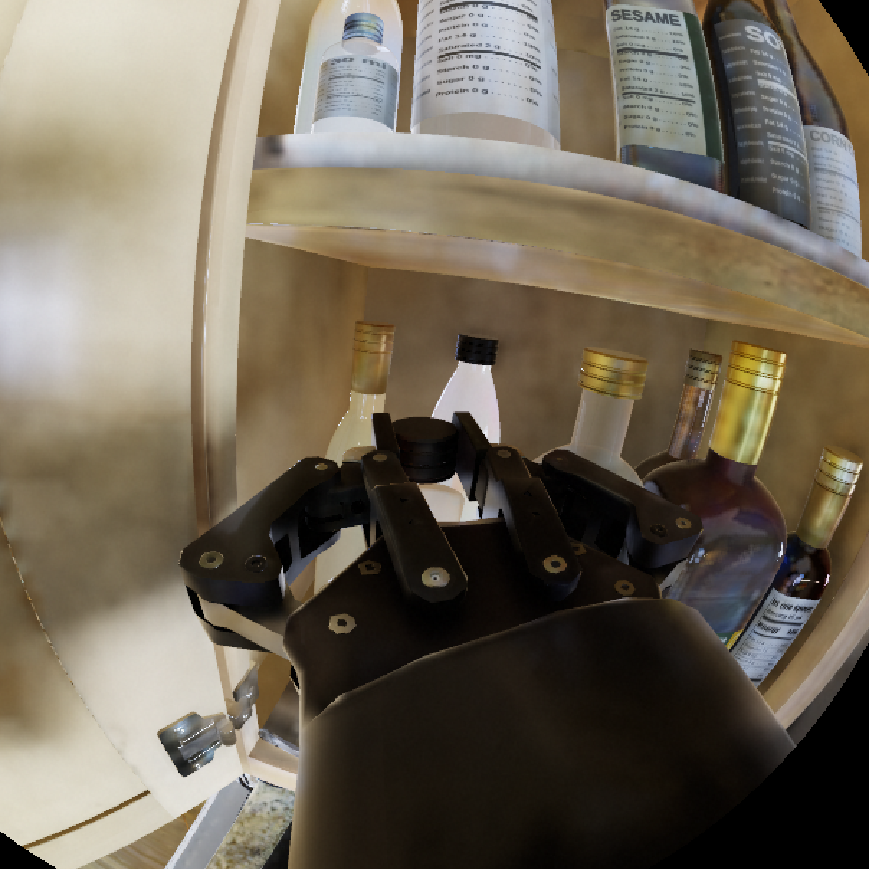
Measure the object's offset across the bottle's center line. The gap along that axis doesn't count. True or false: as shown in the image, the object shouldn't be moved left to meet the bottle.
True

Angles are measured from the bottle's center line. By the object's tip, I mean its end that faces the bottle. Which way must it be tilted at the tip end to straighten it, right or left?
left

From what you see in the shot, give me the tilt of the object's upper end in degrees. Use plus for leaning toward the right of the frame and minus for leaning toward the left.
-5°

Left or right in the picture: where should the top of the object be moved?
Right
